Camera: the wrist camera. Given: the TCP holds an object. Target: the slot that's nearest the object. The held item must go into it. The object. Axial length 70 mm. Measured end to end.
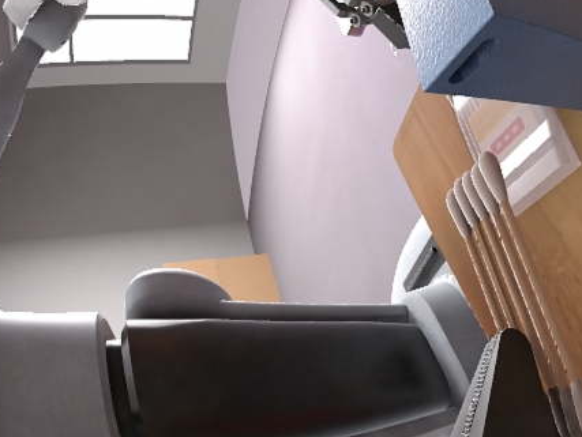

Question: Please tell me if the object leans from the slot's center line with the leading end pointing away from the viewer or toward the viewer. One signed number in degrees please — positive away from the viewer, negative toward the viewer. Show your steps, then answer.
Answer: If it were straight, the object would be seen about 70° from end-on
It's seen about 64° from end-on
Its back end leans 70 - 64 = 6° toward the viewer, so its leading end points away from the viewer
So: 6
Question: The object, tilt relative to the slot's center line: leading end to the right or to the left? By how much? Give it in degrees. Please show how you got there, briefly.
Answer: Leading end at (468, 170)
50 mm back along its center line: (542, 364)
If it were straight, that would be at (533, 365)
The difference has a component of 9.4 px to the right
At about 4.46 px/mm, that's 9.4 / 4.46 = 2.1 mm
Its back end leans asin(2.1 / 50) = 2° that way, so its leading end points to the left
So: Left, 2°
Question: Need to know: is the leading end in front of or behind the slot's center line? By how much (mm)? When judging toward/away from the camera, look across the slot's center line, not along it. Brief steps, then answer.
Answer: Leading end at (468, 170), slot at (473, 62)
Gap along the axis ≈ 32.0 mm
Pushed straight in, it lands at (435, 67)
Its miss has a component of 7.4 px toward the viewer
Scale that way ≈ 1.93 px/mm
Offset = 7.4 / 1.93 = 3.8 mm
So: In front, 3.8 mm
